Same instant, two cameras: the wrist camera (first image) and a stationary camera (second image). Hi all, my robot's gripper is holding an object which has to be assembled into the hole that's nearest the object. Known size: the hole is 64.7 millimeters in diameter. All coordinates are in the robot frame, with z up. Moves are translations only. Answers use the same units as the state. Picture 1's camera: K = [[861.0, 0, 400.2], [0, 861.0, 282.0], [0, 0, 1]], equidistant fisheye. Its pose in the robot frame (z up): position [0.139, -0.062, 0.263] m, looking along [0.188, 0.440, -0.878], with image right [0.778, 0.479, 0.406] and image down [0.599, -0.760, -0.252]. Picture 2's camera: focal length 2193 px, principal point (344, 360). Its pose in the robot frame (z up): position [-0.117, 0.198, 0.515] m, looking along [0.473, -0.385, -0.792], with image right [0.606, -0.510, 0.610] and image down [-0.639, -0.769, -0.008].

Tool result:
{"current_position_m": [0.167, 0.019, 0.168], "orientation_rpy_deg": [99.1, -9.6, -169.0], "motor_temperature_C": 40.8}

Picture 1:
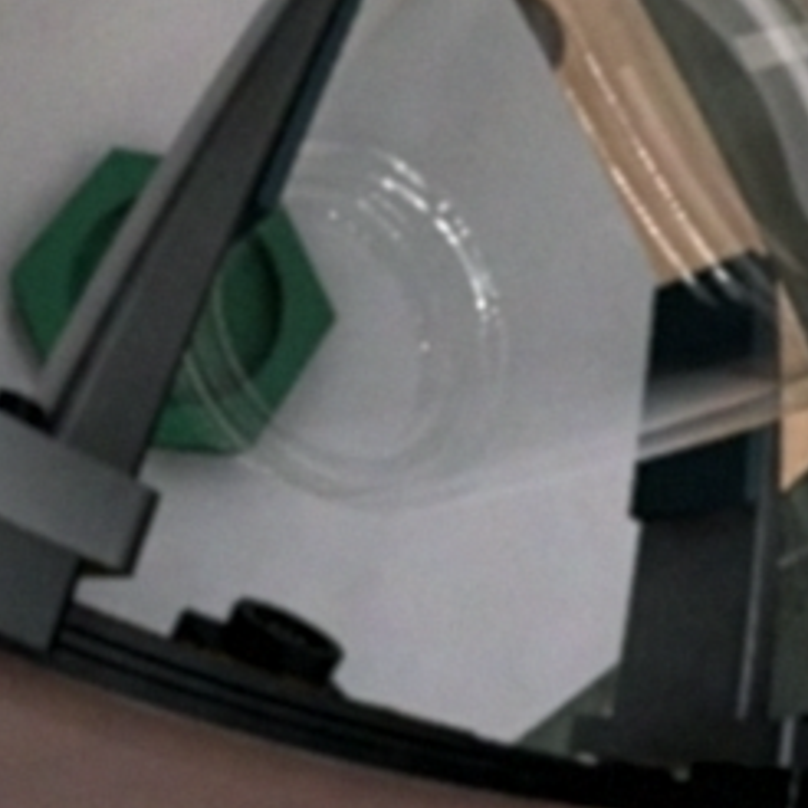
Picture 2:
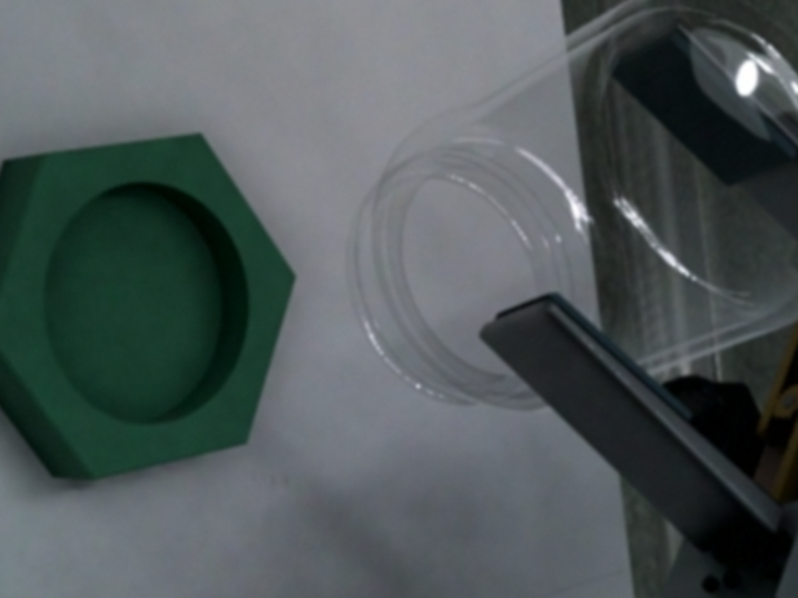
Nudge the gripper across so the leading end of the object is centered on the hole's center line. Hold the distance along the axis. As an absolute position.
[0.142, 0.037, 0.168]

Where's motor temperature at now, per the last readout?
40.8 C

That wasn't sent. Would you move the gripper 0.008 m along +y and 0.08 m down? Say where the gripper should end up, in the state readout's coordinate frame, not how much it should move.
[0.167, 0.027, 0.088]
